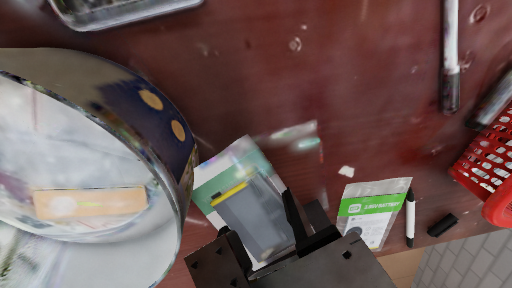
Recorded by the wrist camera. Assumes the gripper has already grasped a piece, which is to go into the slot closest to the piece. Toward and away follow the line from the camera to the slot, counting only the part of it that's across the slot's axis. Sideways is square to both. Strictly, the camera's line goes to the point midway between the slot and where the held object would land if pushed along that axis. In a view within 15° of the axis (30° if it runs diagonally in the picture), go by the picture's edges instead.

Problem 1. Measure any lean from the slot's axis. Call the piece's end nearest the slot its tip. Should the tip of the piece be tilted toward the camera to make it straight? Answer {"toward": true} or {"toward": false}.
{"toward": false}
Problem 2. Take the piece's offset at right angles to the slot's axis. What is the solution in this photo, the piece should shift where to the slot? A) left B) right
A
